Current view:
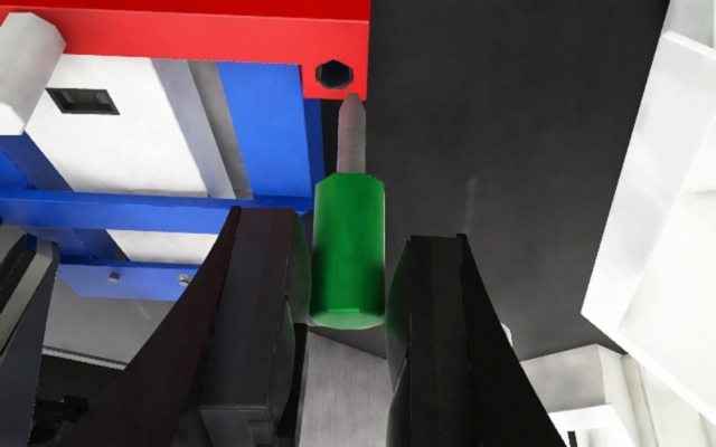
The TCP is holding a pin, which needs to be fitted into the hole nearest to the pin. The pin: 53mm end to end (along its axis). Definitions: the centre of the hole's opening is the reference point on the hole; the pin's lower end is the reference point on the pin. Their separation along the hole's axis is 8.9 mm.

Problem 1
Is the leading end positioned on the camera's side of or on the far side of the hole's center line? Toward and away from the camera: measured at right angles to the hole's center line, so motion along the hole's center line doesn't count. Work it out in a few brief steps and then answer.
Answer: Leading end at (352, 94), hole at (334, 76)
Gap along the axis ≈ 8.9 mm
Pushed straight in, it lands at (354, 68)
Its miss has a component of 9.8 px towards the camera
Scale that way ≈ 3.16 px/mm
Offset = 9.8 / 3.16 = 3.1 mm
Answer: Camera's side
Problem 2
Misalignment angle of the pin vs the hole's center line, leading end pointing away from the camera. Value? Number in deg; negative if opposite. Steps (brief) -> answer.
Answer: If it were straight, the pin would be seen about 45° from end-on
It's seen about 52° from end-on
Its back end leans 52 - 45 = 7° away from the camera, so its leading end points towards the camera
Answer: -7
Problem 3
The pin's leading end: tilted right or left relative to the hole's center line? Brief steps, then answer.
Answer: Leading end at (352, 94)
50 mm back along its center line: (348, 306)
If it were straight, that would be at (339, 294)
The difference has a component of 10.0 px right
At about 5.36 px/mm, that's 10.0 / 5.36 = 1.9 mm
Its back end leans asin(1.9 / 50) = 2° that way, so its leading end points left
Answer: Left
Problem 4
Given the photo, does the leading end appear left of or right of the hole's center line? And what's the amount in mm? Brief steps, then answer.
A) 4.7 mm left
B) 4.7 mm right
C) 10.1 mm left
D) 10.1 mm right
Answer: Leading end at (352, 94), hole at (334, 76)
Gap along the axis ≈ 8.9 mm
Pushed straight in, it lands at (354, 68)
Its miss has a component of 19.3 px right
Scale that way ≈ 4.13 px/mm
Offset = 19.3 / 4.13 = 4.7 mm
Answer: B
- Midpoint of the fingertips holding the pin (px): (350, 248)
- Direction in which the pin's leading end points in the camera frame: [0.01, -0.91, 0.41]
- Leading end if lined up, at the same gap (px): (331, 102)
